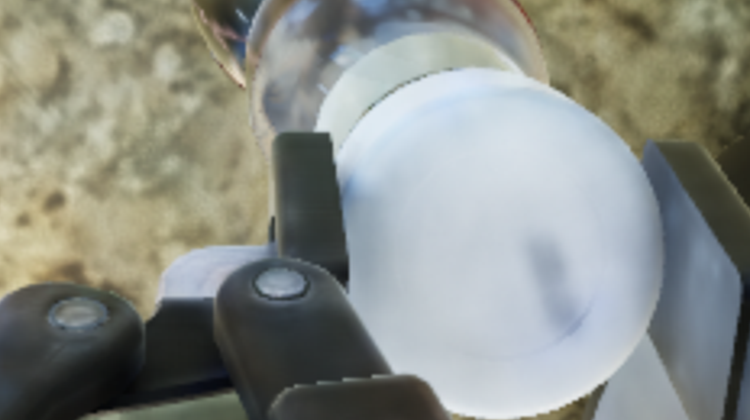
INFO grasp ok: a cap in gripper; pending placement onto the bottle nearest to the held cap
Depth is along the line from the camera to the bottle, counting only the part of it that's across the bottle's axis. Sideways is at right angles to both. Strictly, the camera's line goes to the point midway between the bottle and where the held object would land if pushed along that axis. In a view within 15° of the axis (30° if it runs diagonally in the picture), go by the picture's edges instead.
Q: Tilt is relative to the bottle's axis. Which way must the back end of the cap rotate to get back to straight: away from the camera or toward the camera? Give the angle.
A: Away from the camera, 16°
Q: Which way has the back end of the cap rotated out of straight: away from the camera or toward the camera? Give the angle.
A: Toward the camera, 16°
